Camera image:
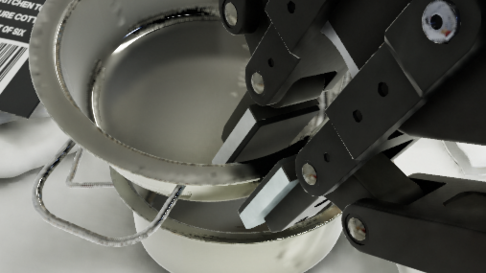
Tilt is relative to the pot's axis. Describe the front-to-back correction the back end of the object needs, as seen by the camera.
Leaning away from the camera
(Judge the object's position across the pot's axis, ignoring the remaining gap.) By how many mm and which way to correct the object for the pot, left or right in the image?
12.1 mm right
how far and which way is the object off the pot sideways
12.1 mm left
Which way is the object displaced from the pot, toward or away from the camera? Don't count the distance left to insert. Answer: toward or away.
toward
